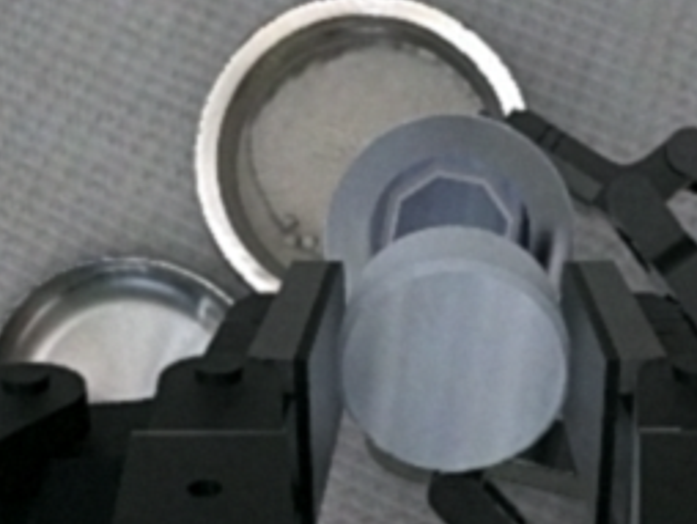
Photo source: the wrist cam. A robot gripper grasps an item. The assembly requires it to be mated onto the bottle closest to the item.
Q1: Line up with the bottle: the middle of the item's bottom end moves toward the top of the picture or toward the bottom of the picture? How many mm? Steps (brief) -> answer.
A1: Bottom at (453, 327), bottle at (450, 231)
Gap along the axis ≈ 38.1 mm
Pushed straight on, it lands at (450, 314)
Its miss has a component of 83.0 px toward the bottom of the picture
Scale that way ≈ 5.43 px/mm
Offset = 83.0 / 5.43 = 15.3 mm
=> 15.3 mm up

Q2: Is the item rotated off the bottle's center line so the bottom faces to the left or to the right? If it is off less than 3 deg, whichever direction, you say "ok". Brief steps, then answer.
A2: Bottom at (453, 327)
10 mm back along its center line: (453, 354)
If it were straight, that would be at (453, 332)
The difference has a component of 0.5 px to the left
At about 7.41 px/mm, that's 0.5 / 7.41 = 0.1 mm
Its rear end leans asin(0.1 / 10) = 1° that way, so its bottom points to the right
=> ok

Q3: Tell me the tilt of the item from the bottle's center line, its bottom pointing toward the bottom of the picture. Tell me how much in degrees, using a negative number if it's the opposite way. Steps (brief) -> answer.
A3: Bottom at (453, 327)
10 mm back along its center line: (453, 354)
If it were straight, that would be at (453, 332)
The difference has a component of 22.4 px toward the bottom of the picture
At about 7.21 px/mm, that's 22.4 / 7.21 = 3.1 mm
Its rear end leans asin(3.1 / 10) = 18° that way, so its bottom points toward the top of the picture
=> -18

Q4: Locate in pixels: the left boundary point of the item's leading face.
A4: (344, 326)

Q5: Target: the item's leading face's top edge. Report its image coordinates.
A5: (452, 225)

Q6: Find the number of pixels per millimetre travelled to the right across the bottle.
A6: 5.5

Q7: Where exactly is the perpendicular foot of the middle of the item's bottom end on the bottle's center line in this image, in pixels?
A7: (452, 224)

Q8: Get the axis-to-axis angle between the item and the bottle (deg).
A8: 18
